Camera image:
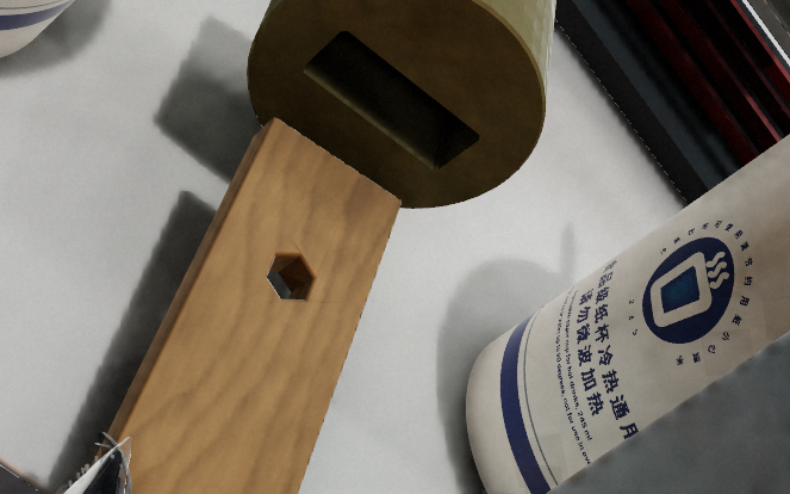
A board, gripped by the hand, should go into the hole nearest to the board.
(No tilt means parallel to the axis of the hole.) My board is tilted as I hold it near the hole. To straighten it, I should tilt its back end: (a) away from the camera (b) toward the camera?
b
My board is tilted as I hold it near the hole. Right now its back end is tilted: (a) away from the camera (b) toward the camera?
a
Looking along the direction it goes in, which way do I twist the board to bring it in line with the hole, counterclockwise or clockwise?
Twist it 4° clockwise.
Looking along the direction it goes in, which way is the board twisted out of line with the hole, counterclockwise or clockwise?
It's twisted 4° counterclockwise out of line.
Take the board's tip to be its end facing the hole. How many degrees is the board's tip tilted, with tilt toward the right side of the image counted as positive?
5°
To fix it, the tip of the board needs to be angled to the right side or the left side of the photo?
It needs to be angled to the left side.
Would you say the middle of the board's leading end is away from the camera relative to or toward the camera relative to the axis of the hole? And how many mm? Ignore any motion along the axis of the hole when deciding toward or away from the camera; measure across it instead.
away, 10.0 mm
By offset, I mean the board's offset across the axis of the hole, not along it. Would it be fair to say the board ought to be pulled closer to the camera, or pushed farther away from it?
pulled
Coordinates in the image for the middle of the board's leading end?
(329, 167)
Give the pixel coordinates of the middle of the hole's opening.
(392, 103)
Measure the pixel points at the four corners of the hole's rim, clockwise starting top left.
(300, 69), (344, 28), (482, 137), (435, 171)
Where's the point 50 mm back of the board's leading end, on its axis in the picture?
(214, 439)
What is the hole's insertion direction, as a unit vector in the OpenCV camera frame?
[0.19, -0.71, 0.68]
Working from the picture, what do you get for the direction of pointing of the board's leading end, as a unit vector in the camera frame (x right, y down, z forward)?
[0.30, -0.77, 0.57]
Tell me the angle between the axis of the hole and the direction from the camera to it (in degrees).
41°
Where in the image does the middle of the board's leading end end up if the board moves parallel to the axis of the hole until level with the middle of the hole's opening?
(339, 135)
